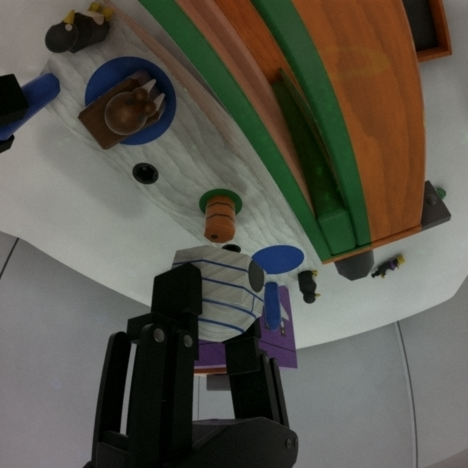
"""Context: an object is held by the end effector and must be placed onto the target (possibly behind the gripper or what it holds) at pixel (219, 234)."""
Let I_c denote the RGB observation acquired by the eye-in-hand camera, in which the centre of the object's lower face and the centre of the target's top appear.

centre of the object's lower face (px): [219, 268]
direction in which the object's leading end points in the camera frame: [0.15, -0.84, 0.52]
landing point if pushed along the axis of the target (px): [219, 230]

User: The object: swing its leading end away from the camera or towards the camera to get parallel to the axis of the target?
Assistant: away

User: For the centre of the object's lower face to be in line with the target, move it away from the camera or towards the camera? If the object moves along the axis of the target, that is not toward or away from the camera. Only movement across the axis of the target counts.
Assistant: away

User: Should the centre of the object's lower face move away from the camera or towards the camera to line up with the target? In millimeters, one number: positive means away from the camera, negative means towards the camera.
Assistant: +3.5

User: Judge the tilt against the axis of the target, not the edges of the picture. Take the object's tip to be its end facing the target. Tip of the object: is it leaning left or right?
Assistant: Right.
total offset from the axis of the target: 3.5 mm
